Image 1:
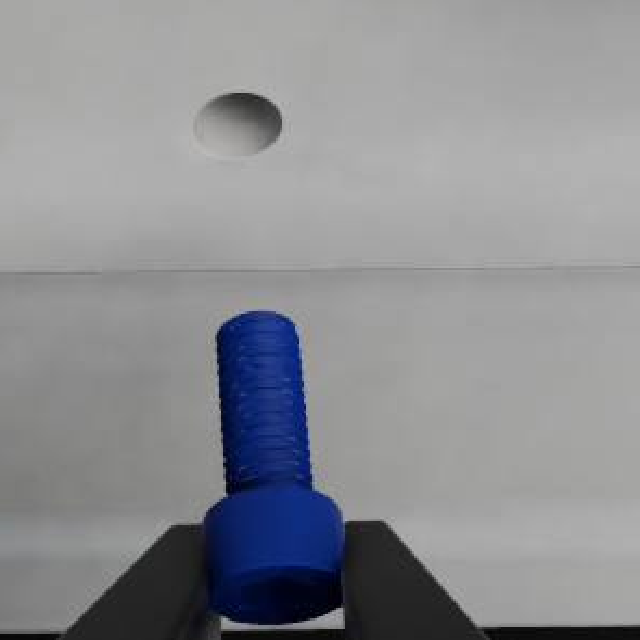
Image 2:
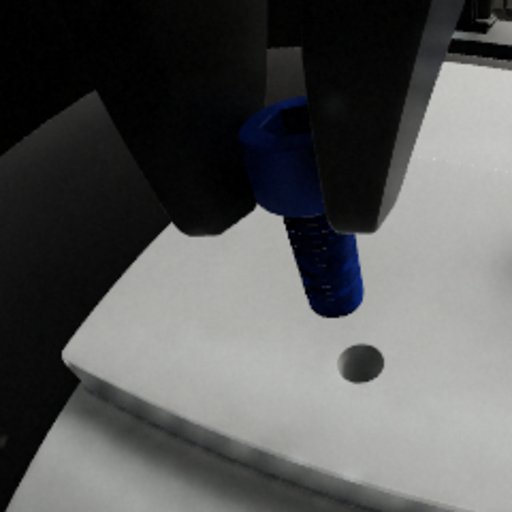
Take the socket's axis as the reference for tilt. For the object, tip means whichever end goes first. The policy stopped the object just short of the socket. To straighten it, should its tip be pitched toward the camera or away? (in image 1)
Its tip should be pitched away from the camera.
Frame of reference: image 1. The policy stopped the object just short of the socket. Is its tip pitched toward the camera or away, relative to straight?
Its tip is pitched toward the camera.
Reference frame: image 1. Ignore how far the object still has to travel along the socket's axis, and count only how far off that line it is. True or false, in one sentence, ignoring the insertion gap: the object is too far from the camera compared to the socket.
True, it is too far from the camera.
